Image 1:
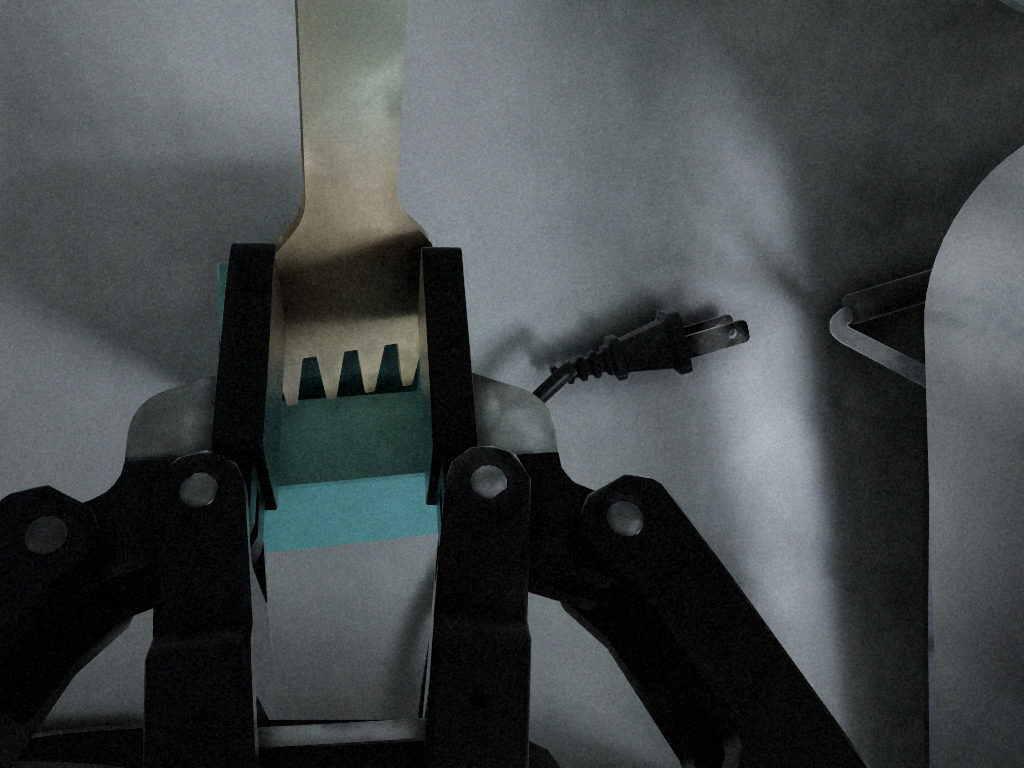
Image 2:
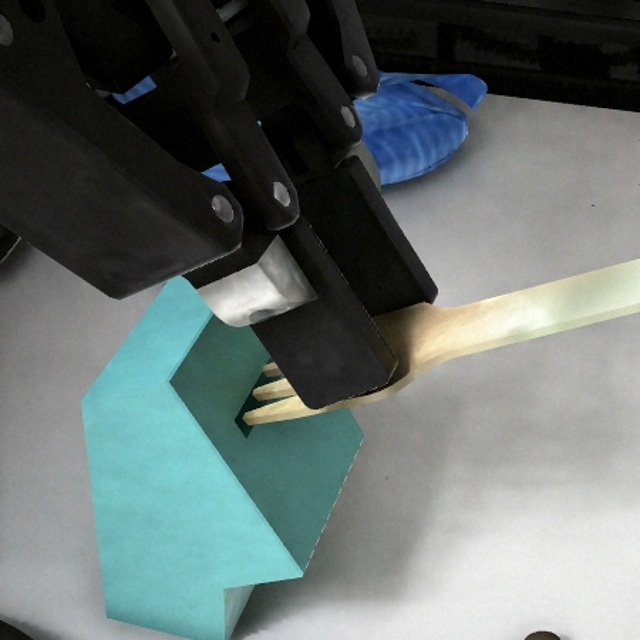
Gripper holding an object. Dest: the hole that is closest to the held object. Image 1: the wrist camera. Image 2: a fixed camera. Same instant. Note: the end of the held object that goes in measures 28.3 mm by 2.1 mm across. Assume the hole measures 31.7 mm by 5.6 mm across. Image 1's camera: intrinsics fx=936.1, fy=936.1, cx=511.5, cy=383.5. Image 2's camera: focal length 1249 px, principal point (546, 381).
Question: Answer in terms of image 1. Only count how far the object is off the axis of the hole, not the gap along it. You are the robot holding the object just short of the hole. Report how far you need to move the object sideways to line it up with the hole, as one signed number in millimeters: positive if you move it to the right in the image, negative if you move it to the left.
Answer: -2 mm
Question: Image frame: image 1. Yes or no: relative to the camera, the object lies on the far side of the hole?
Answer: No
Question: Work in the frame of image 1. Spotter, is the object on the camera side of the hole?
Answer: Yes
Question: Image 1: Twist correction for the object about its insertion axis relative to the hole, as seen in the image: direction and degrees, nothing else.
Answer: clockwise 6.6°
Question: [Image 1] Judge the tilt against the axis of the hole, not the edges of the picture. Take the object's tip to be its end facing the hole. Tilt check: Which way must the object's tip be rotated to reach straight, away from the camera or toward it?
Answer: The tip must be rotated 2.2° toward the camera.
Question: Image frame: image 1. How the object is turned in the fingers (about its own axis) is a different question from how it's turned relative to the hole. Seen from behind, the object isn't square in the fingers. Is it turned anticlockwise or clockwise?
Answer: anticlockwise
